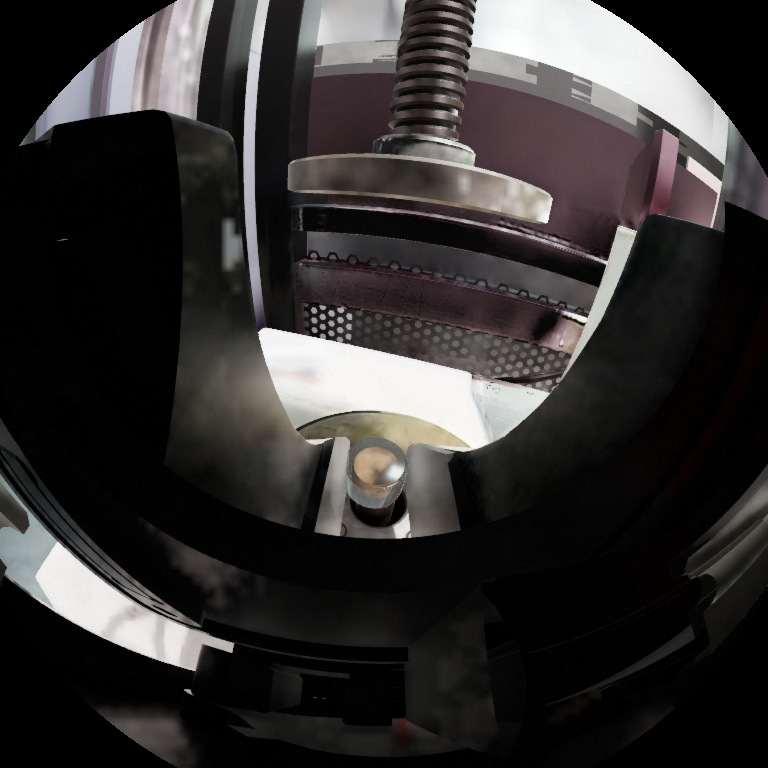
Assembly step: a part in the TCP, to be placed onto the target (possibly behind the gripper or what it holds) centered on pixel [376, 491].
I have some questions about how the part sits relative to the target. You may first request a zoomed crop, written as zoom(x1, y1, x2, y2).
zoom(310, 430, 410, 530)
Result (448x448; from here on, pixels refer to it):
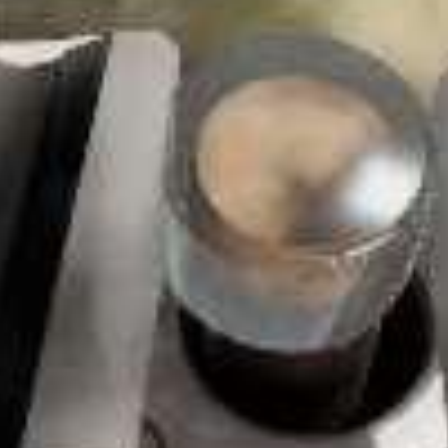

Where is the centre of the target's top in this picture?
(298, 275)

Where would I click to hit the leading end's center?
(285, 234)

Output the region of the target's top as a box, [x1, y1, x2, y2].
[207, 202, 389, 353]

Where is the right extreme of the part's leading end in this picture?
(414, 250)

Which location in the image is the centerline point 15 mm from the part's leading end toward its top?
(297, 154)

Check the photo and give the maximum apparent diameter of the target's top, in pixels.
183 px

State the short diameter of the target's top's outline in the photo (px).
150 px

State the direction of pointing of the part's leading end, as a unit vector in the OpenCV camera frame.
[-0.09, 0.73, 0.68]

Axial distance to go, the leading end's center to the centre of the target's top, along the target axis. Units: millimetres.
10 mm

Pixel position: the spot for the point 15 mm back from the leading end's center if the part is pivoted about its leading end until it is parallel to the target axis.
(296, 141)

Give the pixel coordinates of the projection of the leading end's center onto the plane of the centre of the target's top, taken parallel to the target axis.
(279, 290)

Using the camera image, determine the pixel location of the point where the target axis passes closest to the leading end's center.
(305, 219)

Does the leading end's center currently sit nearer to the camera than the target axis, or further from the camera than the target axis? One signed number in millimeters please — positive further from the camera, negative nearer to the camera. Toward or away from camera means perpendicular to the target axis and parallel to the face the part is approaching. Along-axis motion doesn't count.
-2

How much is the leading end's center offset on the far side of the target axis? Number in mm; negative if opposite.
-2

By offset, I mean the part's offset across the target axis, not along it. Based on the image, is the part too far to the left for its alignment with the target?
Yes

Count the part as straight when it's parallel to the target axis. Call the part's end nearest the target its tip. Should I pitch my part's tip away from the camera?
No.
